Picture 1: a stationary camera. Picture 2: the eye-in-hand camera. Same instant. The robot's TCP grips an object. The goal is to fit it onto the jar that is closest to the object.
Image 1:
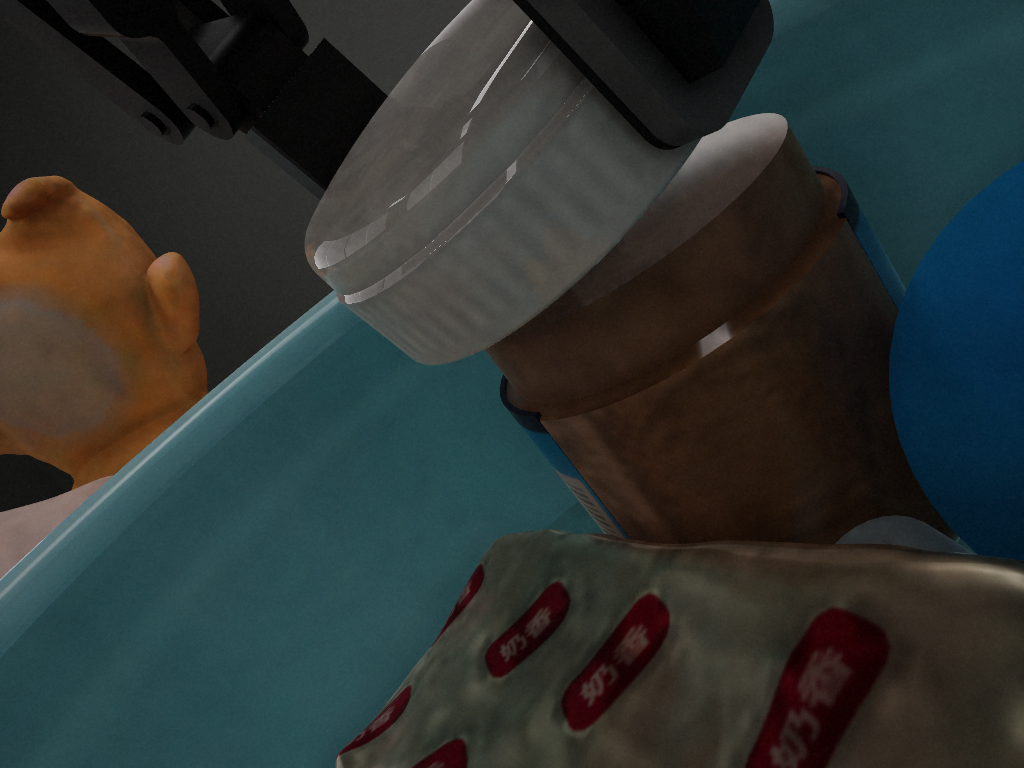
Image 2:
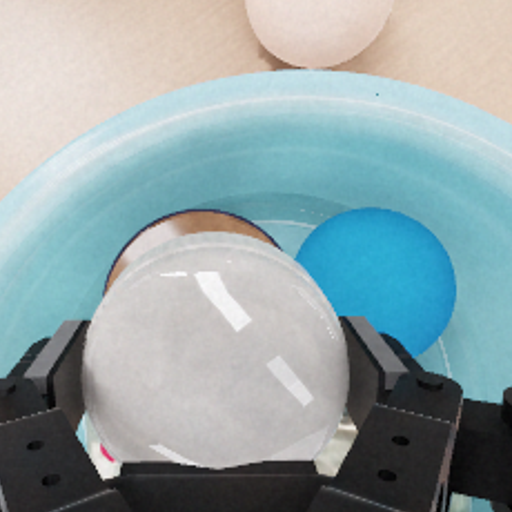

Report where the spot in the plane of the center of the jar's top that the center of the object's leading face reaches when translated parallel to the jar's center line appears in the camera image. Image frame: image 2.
[214, 341]

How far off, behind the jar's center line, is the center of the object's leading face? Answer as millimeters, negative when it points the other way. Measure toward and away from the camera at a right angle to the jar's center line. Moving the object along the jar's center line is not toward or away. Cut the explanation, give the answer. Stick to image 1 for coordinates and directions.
-9

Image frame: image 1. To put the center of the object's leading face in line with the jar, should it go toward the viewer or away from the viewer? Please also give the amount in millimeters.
away, 9 mm

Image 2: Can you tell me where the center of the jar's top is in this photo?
[200, 313]

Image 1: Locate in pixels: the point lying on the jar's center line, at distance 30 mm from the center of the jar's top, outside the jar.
[515, 71]

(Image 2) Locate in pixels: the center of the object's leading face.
[214, 349]

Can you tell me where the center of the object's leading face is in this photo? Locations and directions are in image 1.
[555, 187]

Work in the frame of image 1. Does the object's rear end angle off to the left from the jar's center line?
yes

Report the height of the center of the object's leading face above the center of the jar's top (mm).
13 mm

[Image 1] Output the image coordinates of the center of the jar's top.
[617, 224]

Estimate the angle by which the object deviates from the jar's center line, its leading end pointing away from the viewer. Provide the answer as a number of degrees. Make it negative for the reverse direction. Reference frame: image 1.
8

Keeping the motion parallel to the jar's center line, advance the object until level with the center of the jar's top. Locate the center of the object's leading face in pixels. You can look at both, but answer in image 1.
[599, 252]

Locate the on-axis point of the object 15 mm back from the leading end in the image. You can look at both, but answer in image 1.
[486, 119]

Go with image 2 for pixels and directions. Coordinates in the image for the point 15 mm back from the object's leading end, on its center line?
[215, 372]

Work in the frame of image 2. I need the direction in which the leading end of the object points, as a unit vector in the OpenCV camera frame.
[0.00, -0.21, 0.98]

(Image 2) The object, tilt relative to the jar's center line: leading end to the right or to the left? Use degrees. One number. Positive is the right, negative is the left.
0
